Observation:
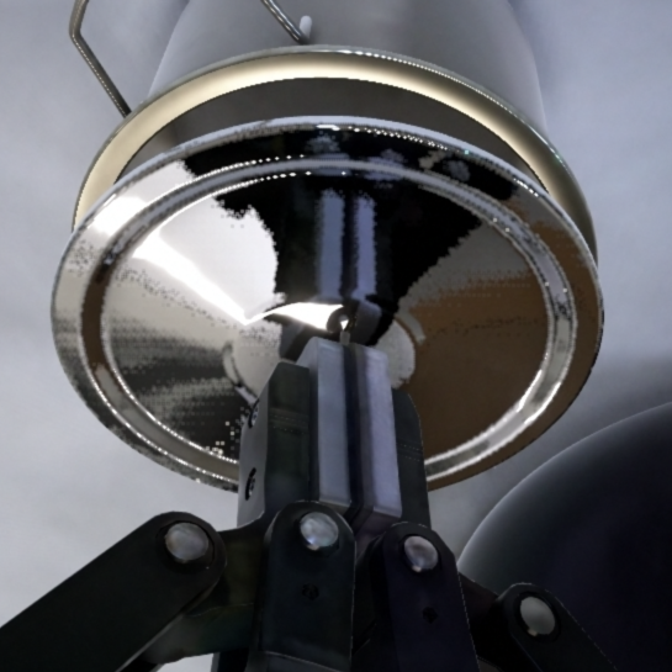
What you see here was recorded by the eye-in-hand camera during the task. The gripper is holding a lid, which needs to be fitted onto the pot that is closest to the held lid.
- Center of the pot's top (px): [330, 297]
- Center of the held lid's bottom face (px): [326, 348]
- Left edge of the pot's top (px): [70, 271]
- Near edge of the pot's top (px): [354, 48]
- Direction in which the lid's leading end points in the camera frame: [0.01, -0.77, 0.64]
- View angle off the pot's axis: 41 degrees
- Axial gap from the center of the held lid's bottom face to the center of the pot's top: 9 mm
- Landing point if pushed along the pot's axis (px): [329, 315]
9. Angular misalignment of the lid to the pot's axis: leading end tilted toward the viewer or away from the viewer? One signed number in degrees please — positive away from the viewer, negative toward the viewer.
-3
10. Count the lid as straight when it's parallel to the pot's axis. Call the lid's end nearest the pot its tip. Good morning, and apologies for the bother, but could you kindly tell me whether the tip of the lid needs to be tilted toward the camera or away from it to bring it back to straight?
Away
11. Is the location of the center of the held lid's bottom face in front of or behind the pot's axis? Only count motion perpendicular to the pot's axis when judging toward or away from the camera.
Behind
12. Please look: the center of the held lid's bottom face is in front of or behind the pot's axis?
Behind
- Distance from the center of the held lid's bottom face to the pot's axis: 5 mm
